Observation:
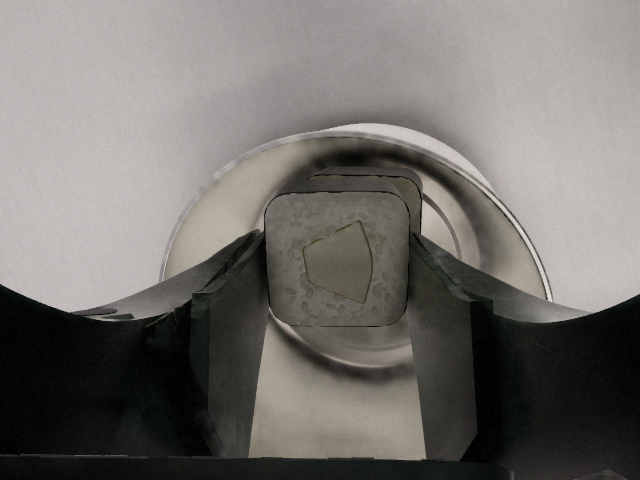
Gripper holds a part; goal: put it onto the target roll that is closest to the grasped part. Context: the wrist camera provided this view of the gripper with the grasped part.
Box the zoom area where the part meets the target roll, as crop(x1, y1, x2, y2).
crop(160, 70, 470, 380)
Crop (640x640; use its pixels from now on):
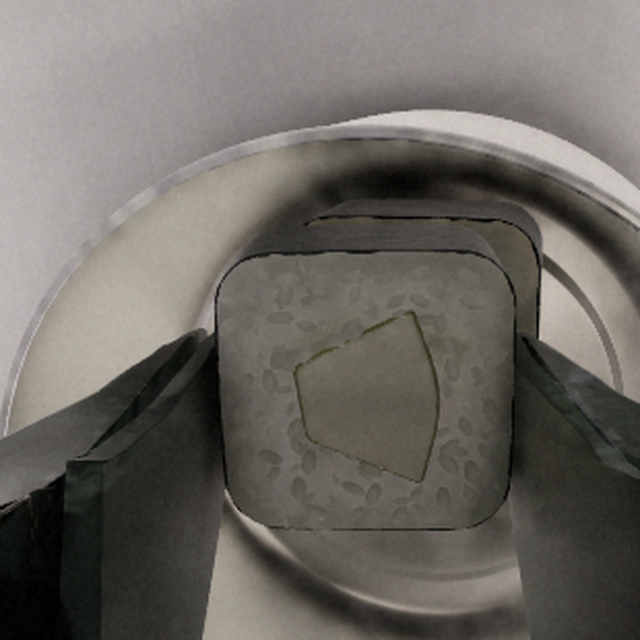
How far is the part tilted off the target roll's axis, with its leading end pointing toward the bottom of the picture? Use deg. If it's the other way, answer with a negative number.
-1
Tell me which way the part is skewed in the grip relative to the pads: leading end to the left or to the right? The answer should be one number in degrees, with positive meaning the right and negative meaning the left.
1
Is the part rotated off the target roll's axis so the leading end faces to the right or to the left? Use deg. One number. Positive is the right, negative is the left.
-10
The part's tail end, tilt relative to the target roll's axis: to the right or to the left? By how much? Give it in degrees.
10° right
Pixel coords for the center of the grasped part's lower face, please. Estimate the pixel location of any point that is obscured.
[368, 349]
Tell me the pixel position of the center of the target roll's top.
[407, 343]
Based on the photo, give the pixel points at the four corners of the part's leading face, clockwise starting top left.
[235, 225], [500, 221], [493, 467], [248, 467]
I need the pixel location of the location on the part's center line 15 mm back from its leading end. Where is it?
[366, 379]
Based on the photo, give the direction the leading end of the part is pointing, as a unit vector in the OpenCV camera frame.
[0.06, -0.29, 0.96]
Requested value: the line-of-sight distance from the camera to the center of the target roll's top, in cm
15.7 cm
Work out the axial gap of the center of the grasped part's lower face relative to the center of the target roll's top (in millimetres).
6.4
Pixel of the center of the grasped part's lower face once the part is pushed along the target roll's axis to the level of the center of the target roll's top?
[375, 339]
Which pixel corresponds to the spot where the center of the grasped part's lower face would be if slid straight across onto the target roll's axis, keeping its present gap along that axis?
[401, 354]
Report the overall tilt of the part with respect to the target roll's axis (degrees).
10
